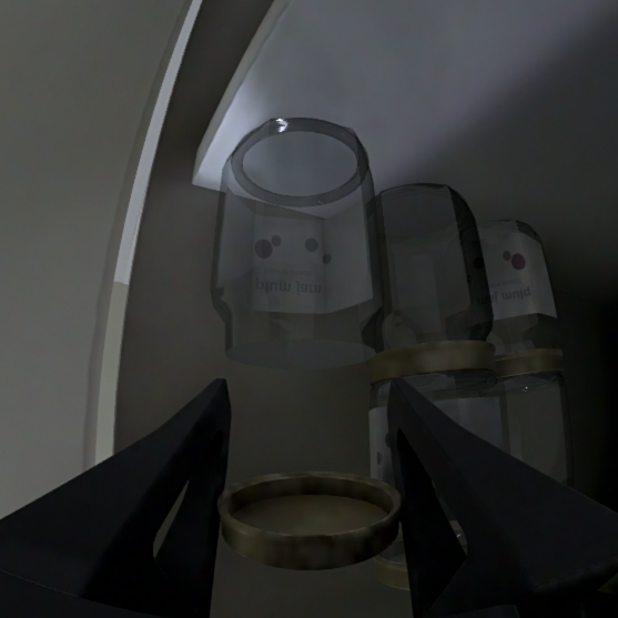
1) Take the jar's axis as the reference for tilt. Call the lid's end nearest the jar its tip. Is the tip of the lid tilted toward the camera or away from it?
toward

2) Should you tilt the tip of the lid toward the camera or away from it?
away

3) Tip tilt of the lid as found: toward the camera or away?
As found, the tip is tilted 13° toward the camera.

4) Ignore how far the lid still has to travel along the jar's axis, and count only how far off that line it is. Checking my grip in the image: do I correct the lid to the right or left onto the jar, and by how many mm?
Left, 2.2 mm
